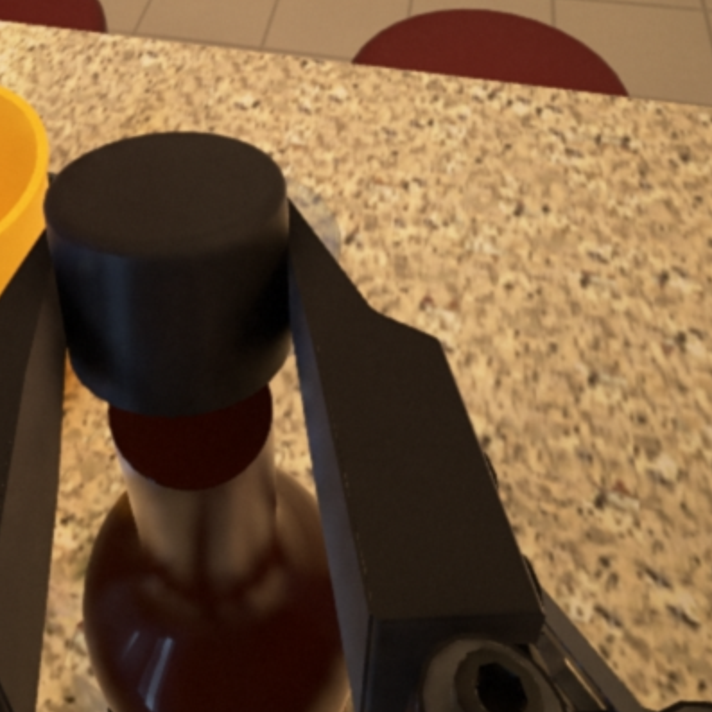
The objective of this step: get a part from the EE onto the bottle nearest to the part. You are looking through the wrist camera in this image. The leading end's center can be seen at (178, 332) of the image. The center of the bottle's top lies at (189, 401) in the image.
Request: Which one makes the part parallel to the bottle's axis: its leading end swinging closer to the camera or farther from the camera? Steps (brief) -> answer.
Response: Leading end at (178, 332)
20 mm back along its center line: (165, 207)
If it were straight, that would be at (165, 248)
The difference has a component of 47.6 px farther from the camera
At about 6.52 px/mm, that's 47.6 / 6.52 = 7.3 mm
Its back end leans asin(7.3 / 20) = 21° that way, so its leading end points closer to the camera
So: Farther
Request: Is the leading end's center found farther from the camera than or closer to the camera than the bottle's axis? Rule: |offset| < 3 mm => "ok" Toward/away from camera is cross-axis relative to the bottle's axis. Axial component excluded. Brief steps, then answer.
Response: Leading end at (178, 332), bottle at (189, 401)
Gap along the axis ≈ 30.3 mm
Pushed straight on, it lands at (193, 425)
Its miss has a component of 24.3 px closer to the camera
Scale that way ≈ 5.89 px/mm
Offset = 24.3 / 5.89 = 4.1 mm
So: Closer
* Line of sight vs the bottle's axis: 25°
